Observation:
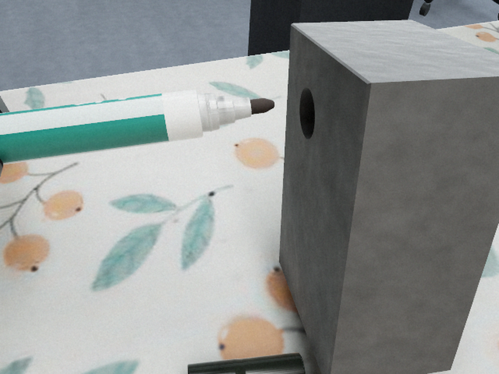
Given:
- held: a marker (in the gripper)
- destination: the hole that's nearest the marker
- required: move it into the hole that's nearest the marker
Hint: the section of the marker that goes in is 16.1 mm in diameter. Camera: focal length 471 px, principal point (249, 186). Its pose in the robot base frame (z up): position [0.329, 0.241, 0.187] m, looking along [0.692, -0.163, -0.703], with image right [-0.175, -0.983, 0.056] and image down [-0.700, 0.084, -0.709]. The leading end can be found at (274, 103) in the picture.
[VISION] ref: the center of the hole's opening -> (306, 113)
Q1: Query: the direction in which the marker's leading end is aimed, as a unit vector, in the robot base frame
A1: [0.00, -1.00, 0.09]

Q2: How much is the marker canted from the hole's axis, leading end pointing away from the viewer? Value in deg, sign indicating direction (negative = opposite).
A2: -3
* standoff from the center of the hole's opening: 11.2 mm
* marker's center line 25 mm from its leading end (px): (201, 113)
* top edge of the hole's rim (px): (305, 87)
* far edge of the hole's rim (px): (299, 113)
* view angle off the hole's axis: 73°

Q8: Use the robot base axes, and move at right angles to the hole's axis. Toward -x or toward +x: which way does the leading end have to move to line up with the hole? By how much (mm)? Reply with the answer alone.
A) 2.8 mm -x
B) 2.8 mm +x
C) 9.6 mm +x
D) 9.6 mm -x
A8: A
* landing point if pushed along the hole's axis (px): (305, 102)
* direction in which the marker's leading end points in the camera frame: [0.98, -0.14, 0.10]
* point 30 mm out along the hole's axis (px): (220, 118)

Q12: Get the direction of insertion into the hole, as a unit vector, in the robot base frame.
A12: [0.00, -1.00, 0.00]
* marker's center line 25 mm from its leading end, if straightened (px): (201, 108)

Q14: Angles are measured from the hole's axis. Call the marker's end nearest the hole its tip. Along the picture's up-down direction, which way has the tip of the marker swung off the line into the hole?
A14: Upward
